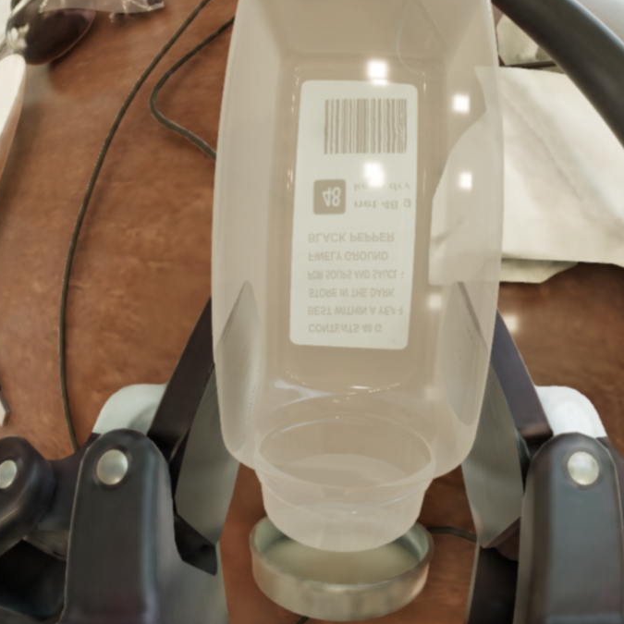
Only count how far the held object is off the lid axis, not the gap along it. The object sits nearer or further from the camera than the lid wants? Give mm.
Nearer, 3.1 mm.

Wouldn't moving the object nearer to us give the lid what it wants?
No

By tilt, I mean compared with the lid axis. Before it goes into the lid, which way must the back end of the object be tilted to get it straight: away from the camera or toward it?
The back end must be tilted 18° away from the camera.

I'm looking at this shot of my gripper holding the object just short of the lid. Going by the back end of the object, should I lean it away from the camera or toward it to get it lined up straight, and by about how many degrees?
Away from the camera, 18°
